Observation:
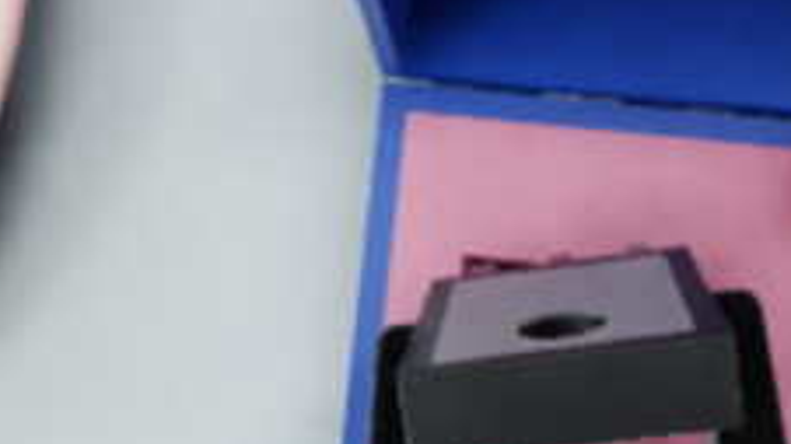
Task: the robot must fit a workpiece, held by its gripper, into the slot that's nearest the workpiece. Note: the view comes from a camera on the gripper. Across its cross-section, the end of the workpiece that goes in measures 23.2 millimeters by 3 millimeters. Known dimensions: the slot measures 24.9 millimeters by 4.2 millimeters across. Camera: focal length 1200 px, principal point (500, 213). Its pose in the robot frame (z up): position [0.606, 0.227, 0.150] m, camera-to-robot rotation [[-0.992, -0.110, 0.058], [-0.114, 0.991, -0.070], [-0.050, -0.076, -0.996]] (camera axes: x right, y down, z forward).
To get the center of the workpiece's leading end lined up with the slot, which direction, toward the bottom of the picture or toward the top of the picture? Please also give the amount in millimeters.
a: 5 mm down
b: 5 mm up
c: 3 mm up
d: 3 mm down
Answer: d

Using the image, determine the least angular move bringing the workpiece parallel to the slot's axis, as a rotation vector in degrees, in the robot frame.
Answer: [16, 3, 0]

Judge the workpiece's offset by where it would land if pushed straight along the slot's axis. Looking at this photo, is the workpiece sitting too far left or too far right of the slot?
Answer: It's sitting too far right.

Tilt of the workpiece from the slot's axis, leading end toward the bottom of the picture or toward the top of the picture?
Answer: Up

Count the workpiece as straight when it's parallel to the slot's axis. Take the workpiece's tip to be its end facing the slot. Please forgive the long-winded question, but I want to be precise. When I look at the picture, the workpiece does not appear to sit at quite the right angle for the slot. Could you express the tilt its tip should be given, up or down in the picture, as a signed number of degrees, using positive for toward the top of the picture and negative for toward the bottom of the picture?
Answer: -15.9°

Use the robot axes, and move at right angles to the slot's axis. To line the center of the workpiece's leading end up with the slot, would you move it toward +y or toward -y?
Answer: +y

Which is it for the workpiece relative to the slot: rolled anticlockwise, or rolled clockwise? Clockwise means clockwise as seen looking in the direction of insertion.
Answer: Anticlockwise

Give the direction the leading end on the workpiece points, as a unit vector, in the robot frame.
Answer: [0.04, -0.27, -0.96]

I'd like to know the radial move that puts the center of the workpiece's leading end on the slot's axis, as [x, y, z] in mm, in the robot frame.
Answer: [0.9, 2.6, 0.0]

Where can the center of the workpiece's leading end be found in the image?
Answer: (560, 258)

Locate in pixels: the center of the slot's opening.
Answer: (552, 277)

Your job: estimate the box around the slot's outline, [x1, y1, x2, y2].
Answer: [458, 252, 646, 302]

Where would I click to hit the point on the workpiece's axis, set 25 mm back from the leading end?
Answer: (564, 310)

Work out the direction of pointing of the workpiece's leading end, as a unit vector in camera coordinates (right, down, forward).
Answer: [0.03, -0.20, 0.98]

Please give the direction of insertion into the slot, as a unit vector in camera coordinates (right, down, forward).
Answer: [0.05, 0.08, 1.00]

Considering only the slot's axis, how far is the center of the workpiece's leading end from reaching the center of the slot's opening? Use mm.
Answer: Hard to tell from nearly end-on: roughly 0 to 5 mm. A look from the side would settle it.

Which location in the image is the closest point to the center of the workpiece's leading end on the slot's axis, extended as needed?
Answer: (552, 277)

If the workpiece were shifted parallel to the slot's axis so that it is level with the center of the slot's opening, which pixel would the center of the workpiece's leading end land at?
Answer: (560, 258)
